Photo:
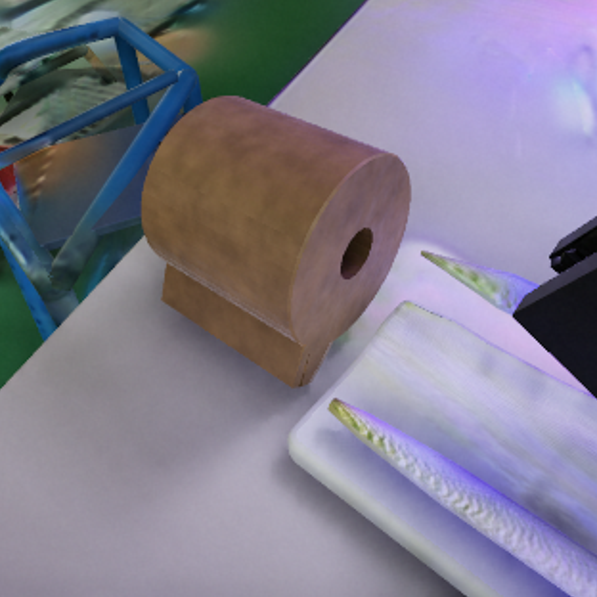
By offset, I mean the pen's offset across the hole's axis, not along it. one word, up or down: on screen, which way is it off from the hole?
up
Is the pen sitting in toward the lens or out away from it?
out
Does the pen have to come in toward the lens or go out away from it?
in
